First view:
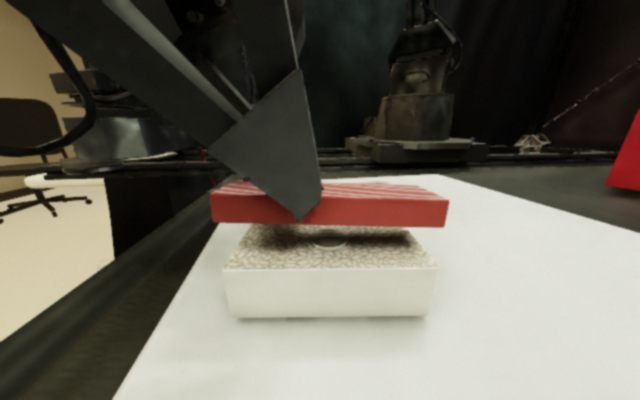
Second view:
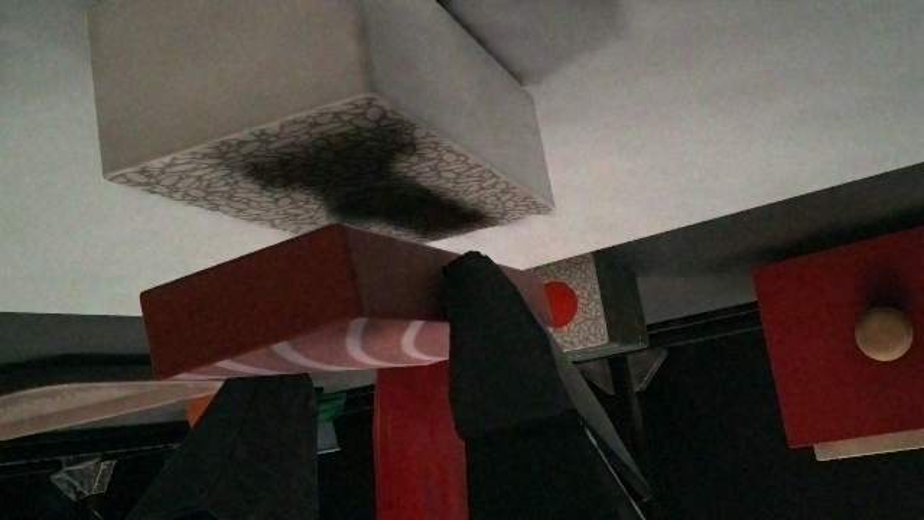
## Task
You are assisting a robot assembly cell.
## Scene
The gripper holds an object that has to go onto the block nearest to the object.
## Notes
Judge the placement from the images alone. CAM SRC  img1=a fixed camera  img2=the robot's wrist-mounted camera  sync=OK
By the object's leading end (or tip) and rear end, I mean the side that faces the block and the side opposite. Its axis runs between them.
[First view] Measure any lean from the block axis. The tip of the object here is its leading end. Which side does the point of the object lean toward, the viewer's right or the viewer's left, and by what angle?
The viewer's left, 2°
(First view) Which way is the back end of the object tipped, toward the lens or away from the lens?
Away from the lens
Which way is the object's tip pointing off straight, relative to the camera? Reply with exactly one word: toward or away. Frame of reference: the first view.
toward
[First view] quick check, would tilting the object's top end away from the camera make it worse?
yes
